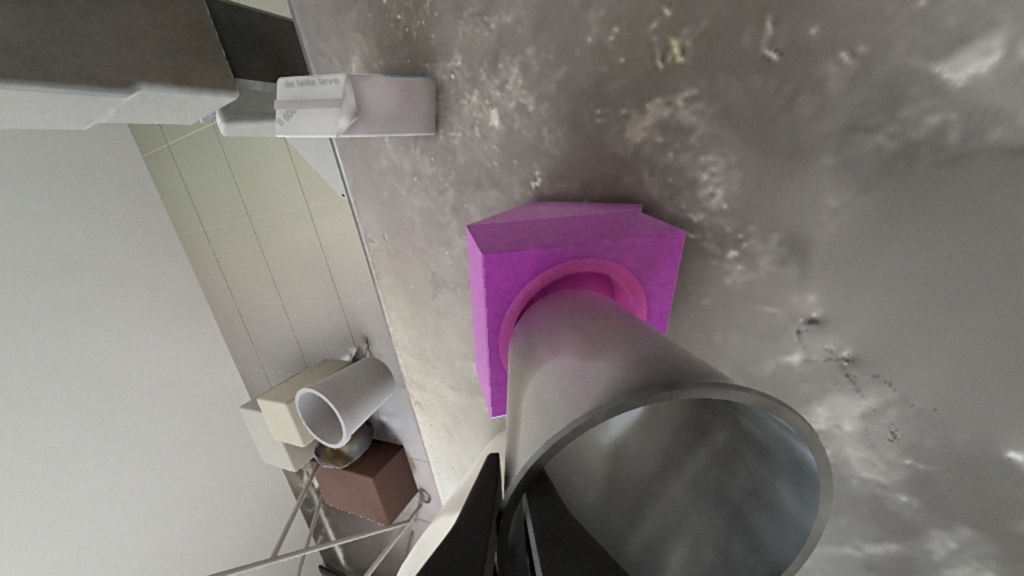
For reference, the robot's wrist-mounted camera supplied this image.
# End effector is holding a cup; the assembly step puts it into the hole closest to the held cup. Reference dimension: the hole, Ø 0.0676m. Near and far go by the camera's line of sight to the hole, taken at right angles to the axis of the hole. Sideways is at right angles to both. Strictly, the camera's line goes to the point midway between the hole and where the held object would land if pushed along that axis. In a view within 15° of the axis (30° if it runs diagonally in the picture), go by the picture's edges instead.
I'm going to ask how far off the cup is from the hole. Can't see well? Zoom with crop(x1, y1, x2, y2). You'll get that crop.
crop(360, 86, 850, 576)
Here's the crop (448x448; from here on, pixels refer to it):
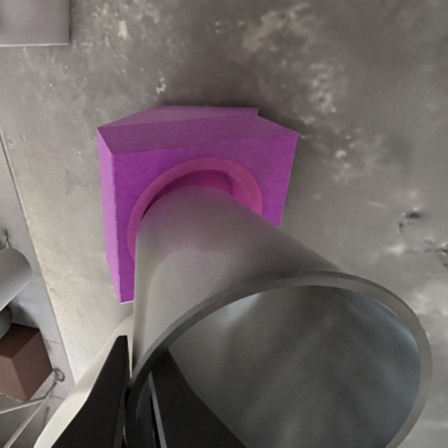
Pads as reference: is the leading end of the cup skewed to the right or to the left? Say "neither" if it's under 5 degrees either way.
neither
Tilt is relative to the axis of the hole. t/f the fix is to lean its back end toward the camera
false
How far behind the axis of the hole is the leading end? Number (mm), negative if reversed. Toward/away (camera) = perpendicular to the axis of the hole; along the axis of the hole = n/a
-4
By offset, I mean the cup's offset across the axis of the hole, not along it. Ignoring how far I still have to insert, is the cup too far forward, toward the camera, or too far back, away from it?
It's too far forward.
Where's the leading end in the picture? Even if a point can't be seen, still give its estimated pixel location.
(191, 237)
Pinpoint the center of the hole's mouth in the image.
(197, 225)
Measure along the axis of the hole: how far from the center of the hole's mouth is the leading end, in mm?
10 mm
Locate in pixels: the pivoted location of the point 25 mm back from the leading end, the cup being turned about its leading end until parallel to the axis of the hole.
(213, 266)
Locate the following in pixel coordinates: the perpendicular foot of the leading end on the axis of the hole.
(205, 235)
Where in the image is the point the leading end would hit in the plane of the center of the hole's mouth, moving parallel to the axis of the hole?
(184, 227)
